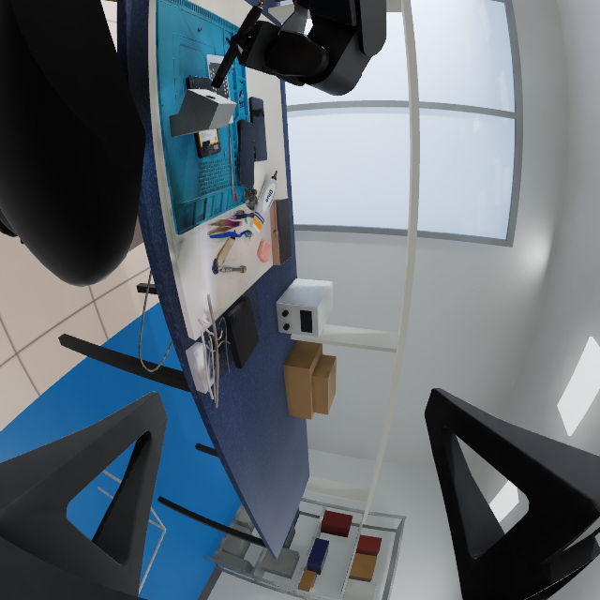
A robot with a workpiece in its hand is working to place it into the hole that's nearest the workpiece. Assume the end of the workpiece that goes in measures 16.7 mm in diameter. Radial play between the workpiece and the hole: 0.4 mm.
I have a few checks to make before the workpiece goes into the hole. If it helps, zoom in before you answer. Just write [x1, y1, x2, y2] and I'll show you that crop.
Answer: [160, 30, 260, 130]
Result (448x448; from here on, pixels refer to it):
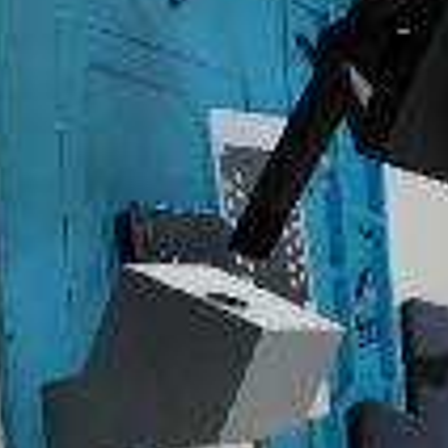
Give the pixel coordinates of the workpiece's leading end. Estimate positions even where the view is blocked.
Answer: (247, 253)
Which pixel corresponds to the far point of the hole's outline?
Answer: (229, 295)
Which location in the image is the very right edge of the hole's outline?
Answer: (250, 306)
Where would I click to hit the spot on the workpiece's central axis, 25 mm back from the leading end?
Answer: (277, 193)
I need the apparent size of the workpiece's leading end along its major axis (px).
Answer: 45
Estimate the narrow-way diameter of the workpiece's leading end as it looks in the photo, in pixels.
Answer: 10
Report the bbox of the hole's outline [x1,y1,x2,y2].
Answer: [204, 291, 250, 307]
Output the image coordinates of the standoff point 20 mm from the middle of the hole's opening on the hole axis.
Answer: (248, 250)
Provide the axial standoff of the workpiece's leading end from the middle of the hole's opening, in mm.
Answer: 19.1
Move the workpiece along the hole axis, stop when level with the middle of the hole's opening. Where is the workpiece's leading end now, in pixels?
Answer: (228, 299)
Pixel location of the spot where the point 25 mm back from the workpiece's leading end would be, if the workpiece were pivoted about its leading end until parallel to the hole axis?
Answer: (274, 191)
